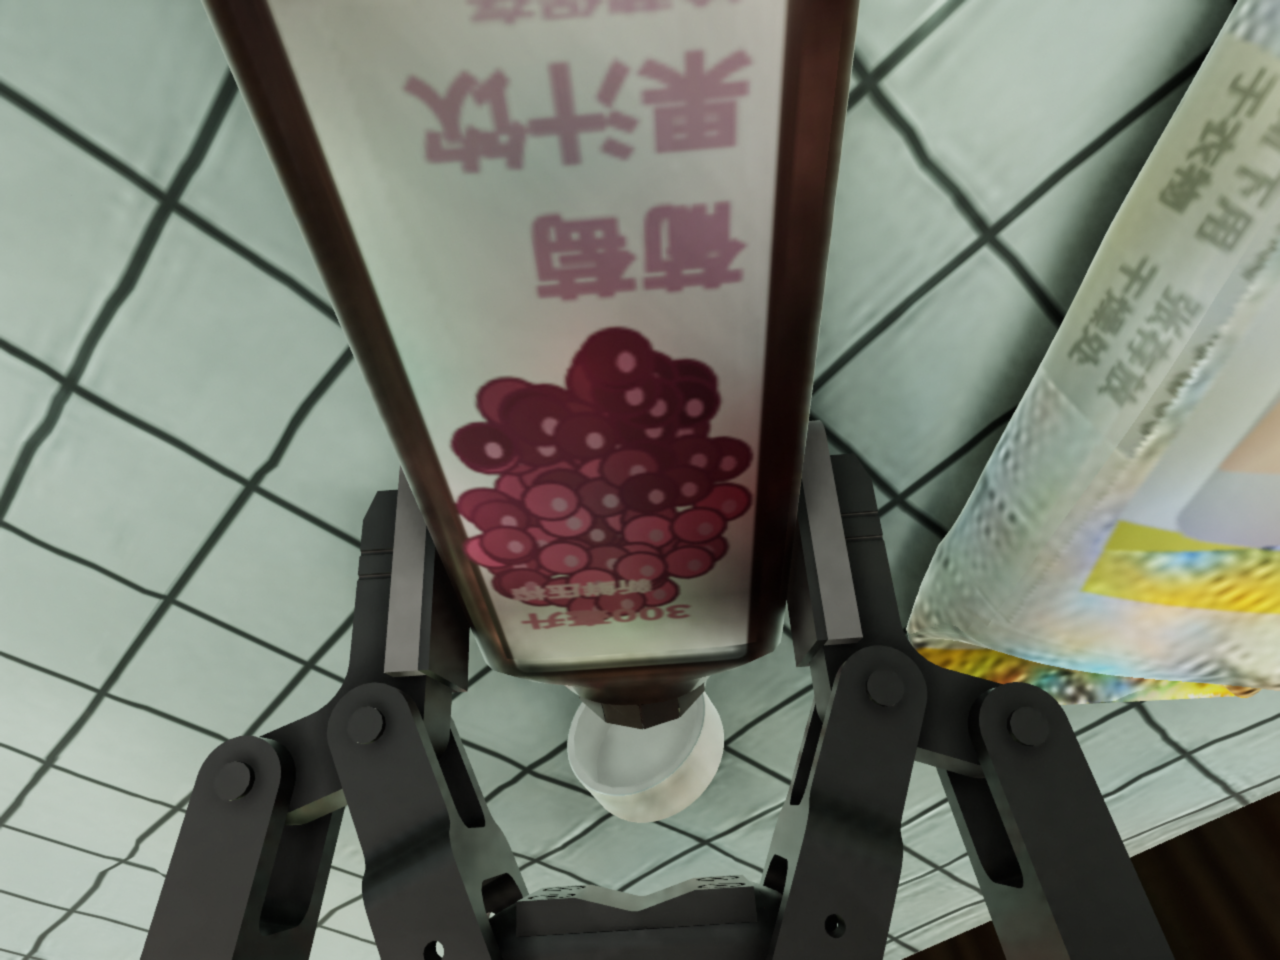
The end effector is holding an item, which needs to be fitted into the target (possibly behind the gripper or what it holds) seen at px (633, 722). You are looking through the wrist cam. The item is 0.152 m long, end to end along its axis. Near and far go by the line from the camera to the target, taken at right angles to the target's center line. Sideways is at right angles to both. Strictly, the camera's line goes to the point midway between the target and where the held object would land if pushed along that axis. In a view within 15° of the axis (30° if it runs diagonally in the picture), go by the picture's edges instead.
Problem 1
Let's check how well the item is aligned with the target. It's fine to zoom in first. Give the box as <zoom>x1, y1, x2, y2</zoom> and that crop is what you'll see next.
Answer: <zoom>230, 190, 960, 920</zoom>
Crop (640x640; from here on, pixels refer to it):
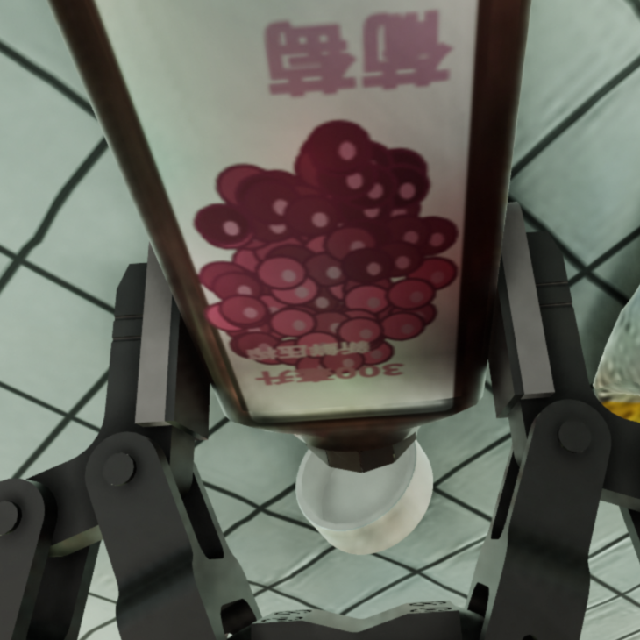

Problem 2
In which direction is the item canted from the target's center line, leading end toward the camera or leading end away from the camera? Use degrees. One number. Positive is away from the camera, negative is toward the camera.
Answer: 17.9

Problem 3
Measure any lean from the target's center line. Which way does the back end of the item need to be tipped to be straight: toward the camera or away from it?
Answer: The back end needs to be tipped away from the camera.

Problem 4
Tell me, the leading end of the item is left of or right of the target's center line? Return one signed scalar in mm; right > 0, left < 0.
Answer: 9.5

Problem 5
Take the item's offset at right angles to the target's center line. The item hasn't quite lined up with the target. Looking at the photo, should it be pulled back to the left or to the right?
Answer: It should be pulled back to the left.

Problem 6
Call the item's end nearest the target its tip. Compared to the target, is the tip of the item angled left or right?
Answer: Left.

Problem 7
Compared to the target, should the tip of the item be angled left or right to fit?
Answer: Right.
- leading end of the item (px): [360, 415]
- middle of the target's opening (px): [354, 467]
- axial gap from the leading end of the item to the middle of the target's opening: 19.6 mm
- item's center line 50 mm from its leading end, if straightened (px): [266, 282]
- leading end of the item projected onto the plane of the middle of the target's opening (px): [389, 456]
